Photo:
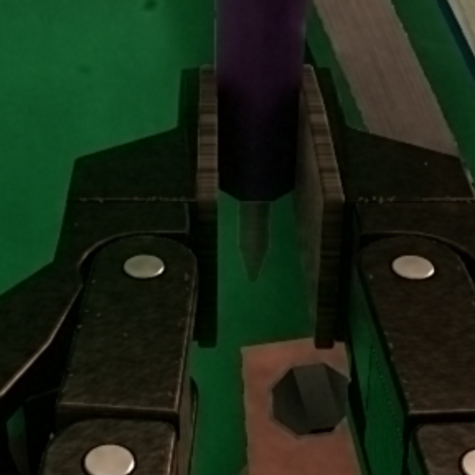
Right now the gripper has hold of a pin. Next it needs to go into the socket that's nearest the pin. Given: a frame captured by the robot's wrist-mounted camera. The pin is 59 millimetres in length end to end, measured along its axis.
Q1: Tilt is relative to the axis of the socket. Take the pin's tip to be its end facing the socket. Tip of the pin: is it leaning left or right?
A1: Left.
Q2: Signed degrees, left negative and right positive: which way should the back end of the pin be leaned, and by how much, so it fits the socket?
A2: -15°
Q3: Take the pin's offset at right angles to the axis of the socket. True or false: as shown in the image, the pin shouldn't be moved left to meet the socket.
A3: True
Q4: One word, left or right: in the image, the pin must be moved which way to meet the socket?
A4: right
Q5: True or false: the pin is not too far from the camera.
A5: False
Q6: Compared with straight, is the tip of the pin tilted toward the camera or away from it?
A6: The tip is tilted 12° toward the camera.
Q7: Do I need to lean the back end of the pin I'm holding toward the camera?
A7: Yes.
